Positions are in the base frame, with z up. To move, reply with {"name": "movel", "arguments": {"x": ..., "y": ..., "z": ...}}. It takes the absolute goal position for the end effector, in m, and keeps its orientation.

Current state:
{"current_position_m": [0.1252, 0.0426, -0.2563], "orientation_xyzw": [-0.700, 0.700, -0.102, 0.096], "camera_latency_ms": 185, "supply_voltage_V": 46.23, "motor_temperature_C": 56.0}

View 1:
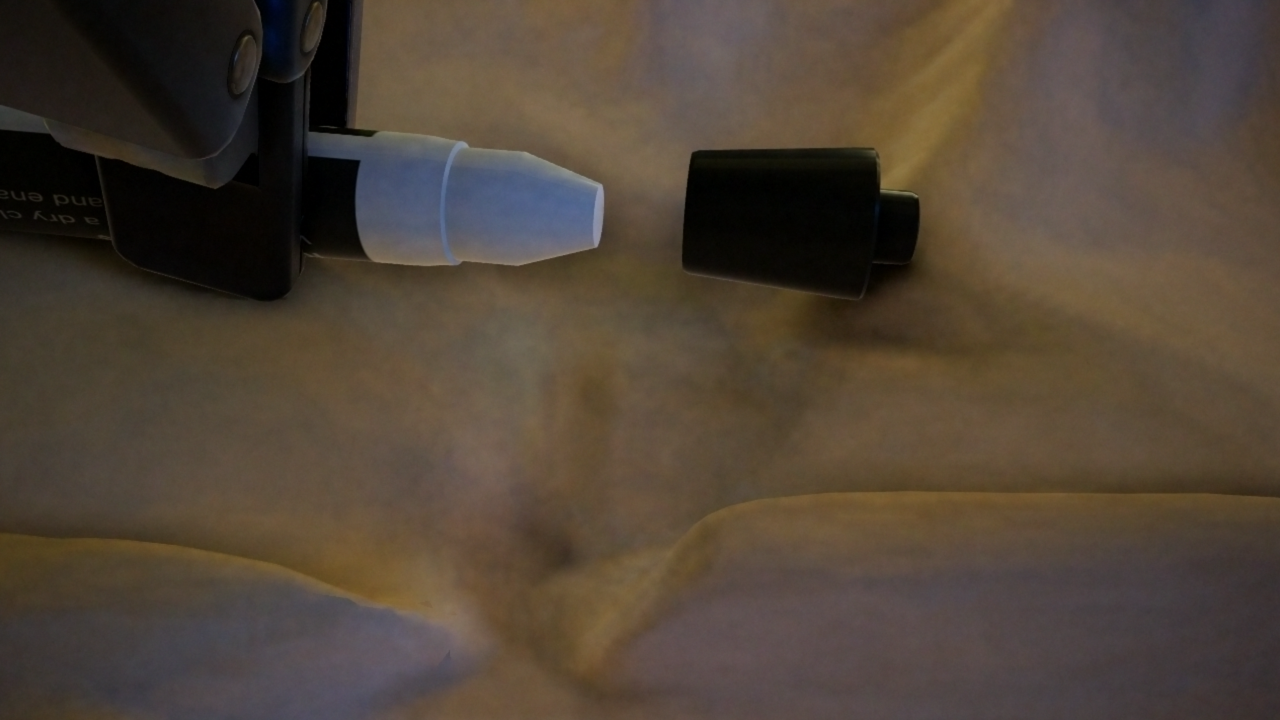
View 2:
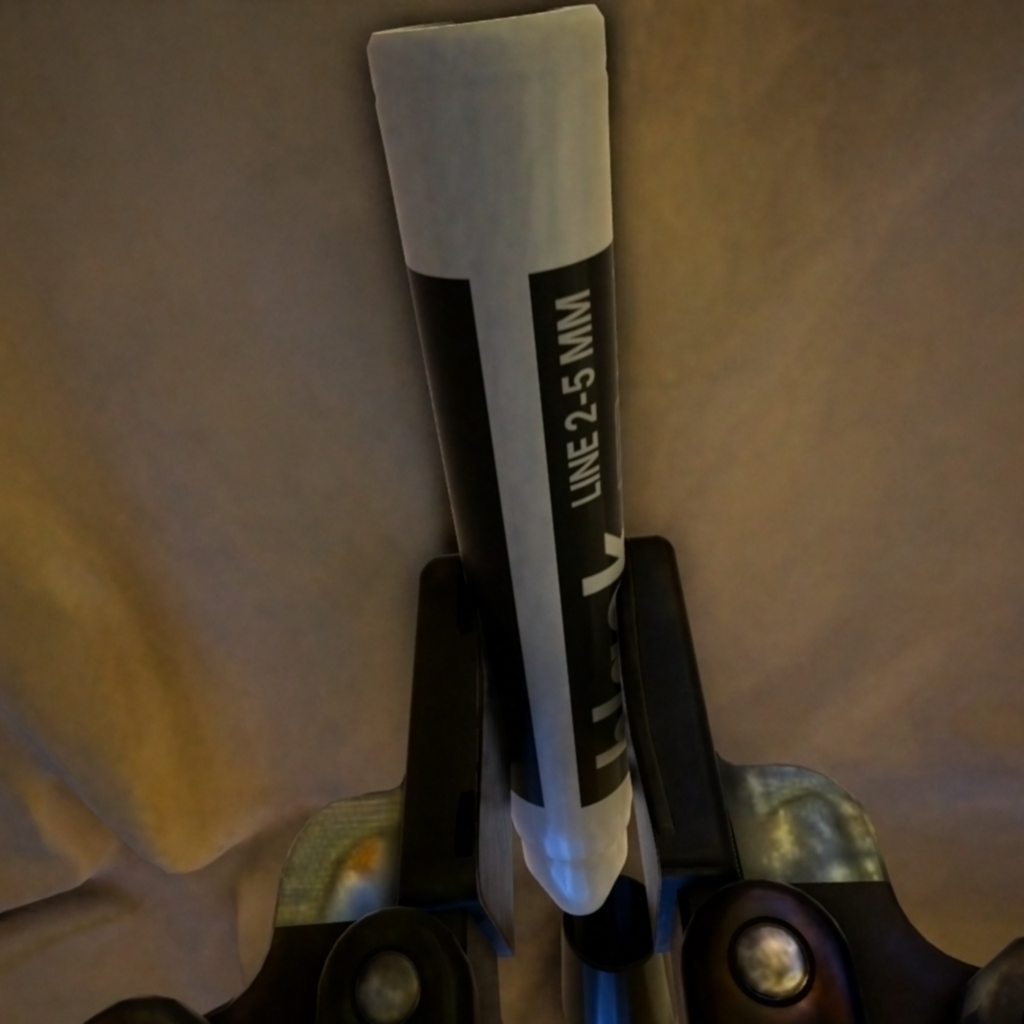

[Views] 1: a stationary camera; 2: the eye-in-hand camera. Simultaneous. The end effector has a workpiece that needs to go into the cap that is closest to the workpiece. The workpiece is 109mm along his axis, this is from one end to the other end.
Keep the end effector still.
{"name": "movel", "arguments": {"x": 0.1252, "y": 0.0426, "z": -0.2563}}
